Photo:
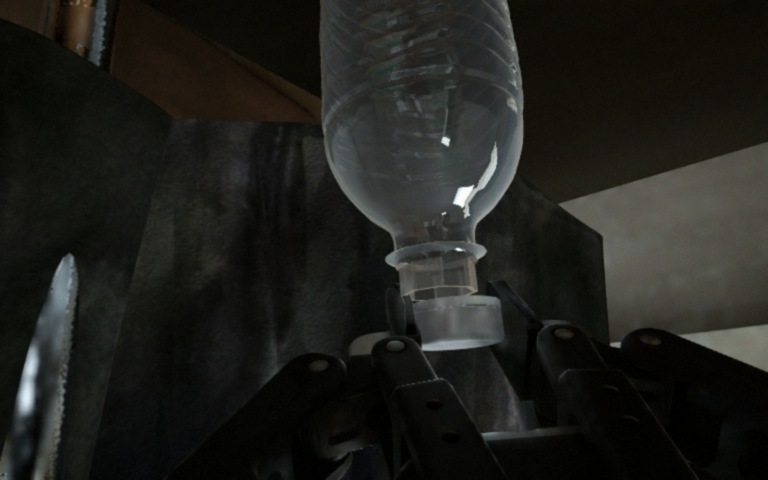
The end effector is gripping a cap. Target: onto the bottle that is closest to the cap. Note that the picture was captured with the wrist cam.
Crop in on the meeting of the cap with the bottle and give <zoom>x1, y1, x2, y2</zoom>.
<zoom>360, 230, 530, 400</zoom>
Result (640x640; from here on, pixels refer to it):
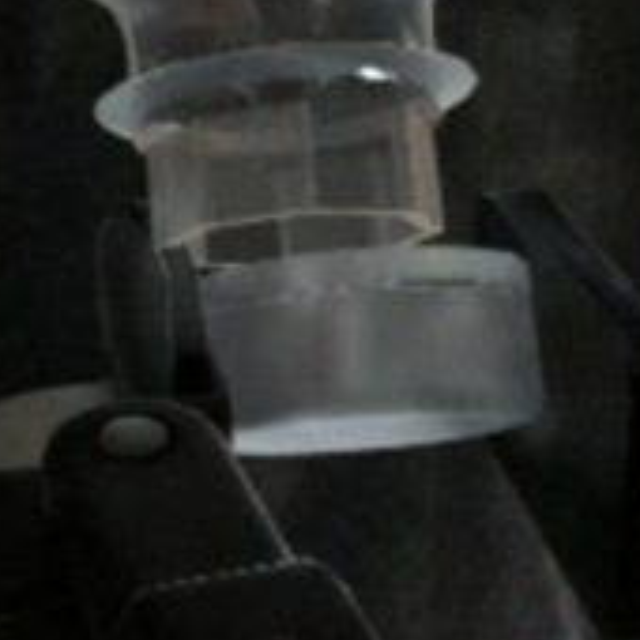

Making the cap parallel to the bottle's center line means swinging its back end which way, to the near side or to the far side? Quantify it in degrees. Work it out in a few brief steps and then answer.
If it were straight, the cap would be seen about 80° from end-on
It's seen about 80° from end-on
Its back end leans 80 - 80 = 0°
Final answer: 0 degrees
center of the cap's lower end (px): (347, 282)
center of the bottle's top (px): (300, 240)
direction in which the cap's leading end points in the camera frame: [-0.07, -0.95, 0.31]
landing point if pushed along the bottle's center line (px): (343, 243)
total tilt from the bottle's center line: 0 degrees
